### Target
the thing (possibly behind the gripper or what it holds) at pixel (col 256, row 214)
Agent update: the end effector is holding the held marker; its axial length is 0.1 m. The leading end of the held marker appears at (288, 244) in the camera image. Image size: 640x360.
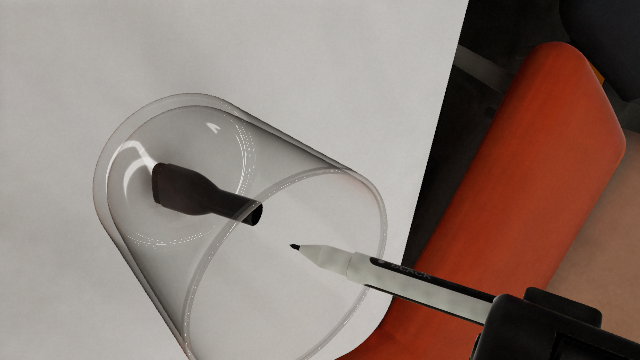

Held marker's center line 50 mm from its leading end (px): (418, 287)
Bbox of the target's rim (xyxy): [251, 203, 262, 224]
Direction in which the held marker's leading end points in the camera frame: [-0.90, -0.24, 0.35]
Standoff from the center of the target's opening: 17.4 mm
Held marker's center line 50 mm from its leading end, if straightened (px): (419, 286)
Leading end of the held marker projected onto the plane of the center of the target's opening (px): (248, 231)
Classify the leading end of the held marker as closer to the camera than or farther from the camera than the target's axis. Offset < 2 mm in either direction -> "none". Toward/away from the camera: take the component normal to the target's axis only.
Closer
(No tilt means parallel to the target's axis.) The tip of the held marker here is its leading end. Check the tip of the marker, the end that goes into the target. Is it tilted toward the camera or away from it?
Away from it
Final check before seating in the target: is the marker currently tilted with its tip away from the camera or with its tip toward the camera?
It is tilted with its tip 4° away from the camera.
